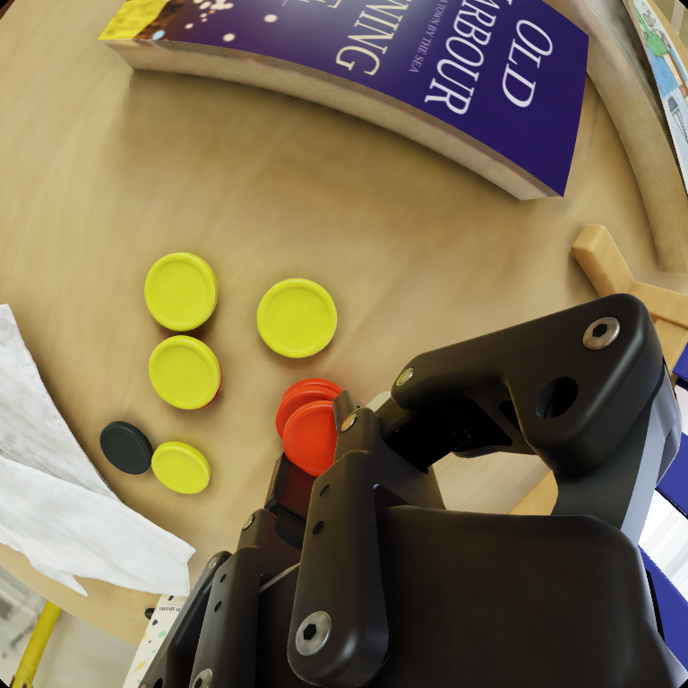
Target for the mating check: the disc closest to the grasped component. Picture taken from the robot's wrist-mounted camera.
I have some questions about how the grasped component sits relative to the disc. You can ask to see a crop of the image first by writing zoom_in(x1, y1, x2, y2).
zoom_in(210, 330, 400, 520)
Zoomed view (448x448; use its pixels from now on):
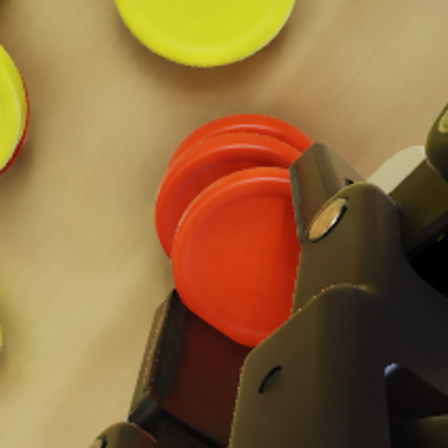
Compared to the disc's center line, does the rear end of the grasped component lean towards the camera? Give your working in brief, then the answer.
Leading end at [267, 254]
10 mm back along its center line: [268, 279]
If it were straight, that would be at [270, 289]
The difference has a component of 9.7 px towards the camera
At about 5.0 px/mm, that's 9.7 / 5.0 = 1.9 mm
Its rear end leans asin(1.9 / 10) = 11° that way, so its leading end points away from the camera
Final answer: Yes
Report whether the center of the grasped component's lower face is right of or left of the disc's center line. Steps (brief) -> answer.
Leading end at [267, 254], disc at [242, 224]
Gap along the axis ≈ 8.7 mm
Pushed straight on, it lands at [264, 227]
Its miss has a component of 21.7 px right
Scale that way ≈ 5.56 px/mm
Offset = 21.7 / 5.56 = 3.9 mm
Final answer: Right
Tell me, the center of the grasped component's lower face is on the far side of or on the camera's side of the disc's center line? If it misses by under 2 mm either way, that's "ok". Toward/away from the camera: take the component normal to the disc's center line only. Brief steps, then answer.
Leading end at [267, 254], disc at [242, 224]
Gap along the axis ≈ 8.7 mm
Pushed straight on, it lands at [264, 227]
Its miss has a component of 4.9 px away from the camera
Scale that way ≈ 4.69 px/mm
Offset = 4.9 / 4.69 = 1.0 mm
Final answer: ok
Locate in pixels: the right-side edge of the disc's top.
[331, 217]
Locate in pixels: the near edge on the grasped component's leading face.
[261, 165]
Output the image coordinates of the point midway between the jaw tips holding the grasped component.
[276, 262]
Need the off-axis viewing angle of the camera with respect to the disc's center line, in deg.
32
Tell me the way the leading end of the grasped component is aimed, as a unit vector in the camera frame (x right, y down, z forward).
[-0.08, -0.12, 0.99]
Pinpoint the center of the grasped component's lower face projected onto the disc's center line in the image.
[243, 251]
